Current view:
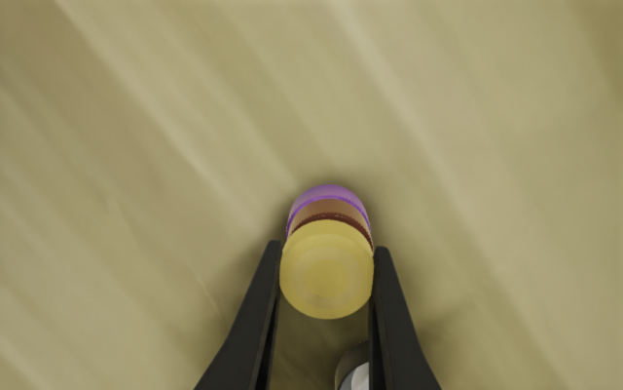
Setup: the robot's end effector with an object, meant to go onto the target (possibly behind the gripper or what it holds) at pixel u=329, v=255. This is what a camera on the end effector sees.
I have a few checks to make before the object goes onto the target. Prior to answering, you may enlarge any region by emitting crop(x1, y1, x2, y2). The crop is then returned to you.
crop(270, 180, 420, 330)
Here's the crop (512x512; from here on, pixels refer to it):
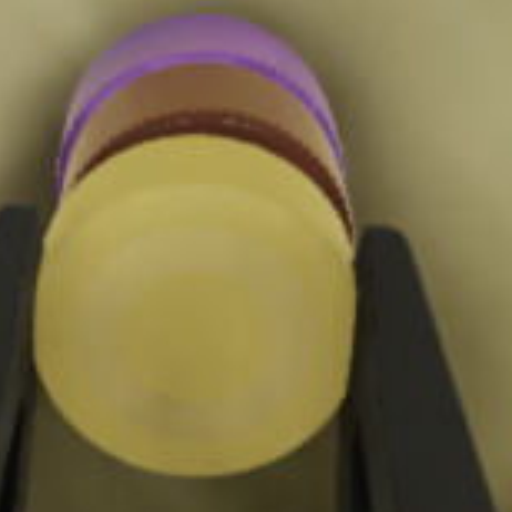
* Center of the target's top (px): (204, 256)
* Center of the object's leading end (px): (196, 281)
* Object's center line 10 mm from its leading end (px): (195, 335)
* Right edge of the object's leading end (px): (355, 279)
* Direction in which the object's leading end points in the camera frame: [0.05, -0.32, 0.95]
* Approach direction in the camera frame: [0.03, -0.27, 0.96]

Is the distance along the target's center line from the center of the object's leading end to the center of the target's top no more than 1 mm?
No
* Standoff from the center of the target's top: 4.3 mm
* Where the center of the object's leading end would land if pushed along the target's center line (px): (196, 262)
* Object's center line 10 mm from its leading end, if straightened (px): (197, 329)

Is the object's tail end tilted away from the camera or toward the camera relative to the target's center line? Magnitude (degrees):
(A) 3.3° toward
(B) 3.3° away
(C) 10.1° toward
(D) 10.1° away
B

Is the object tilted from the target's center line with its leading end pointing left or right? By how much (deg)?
Right, 1.4°

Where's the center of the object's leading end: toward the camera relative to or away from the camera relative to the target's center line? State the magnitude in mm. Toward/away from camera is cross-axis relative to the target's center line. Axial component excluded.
Away, 0.5 mm
